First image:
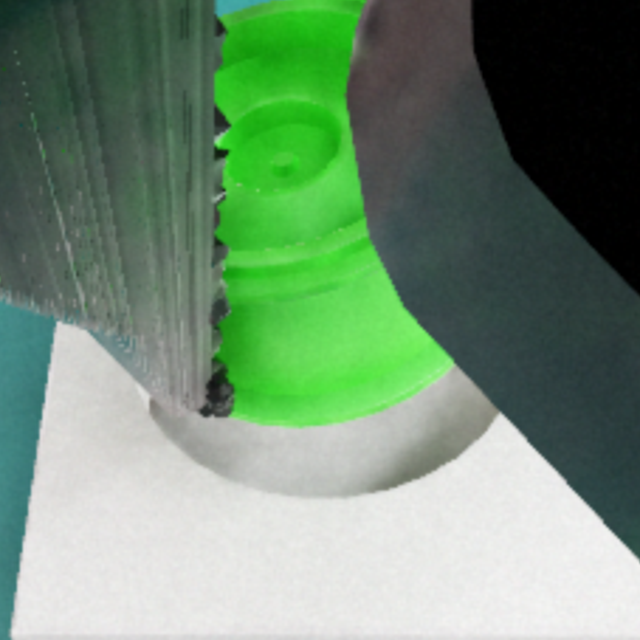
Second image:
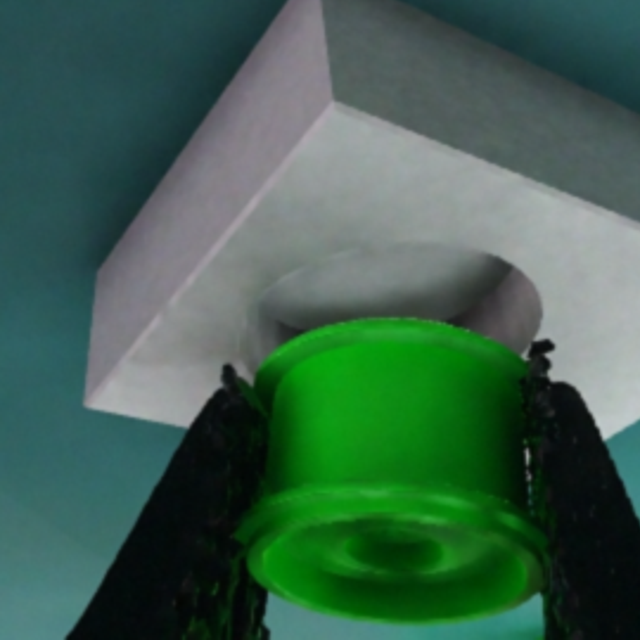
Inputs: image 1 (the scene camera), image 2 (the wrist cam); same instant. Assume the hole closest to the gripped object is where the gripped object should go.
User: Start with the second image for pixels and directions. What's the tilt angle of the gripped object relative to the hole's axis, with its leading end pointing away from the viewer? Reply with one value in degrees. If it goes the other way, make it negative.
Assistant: 2
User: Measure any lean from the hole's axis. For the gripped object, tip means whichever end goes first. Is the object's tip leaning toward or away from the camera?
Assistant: It's leaning away from the camera.
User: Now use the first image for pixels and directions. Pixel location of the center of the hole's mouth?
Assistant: x=322, y=337
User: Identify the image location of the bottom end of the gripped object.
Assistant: x=317, y=284
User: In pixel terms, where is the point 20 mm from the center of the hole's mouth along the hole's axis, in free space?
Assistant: x=316, y=192
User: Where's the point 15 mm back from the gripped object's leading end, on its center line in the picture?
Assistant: x=288, y=177
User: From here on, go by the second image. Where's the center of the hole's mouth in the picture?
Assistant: x=390, y=336
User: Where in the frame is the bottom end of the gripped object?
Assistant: x=397, y=390
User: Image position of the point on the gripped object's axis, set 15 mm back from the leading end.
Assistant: x=394, y=512
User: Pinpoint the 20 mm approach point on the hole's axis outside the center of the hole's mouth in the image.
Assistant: x=412, y=489
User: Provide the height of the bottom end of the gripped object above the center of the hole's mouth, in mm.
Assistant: 7.8
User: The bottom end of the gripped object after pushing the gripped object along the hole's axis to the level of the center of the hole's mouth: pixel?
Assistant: x=389, y=335
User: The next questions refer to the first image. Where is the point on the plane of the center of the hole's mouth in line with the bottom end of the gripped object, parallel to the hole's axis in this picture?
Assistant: x=319, y=336
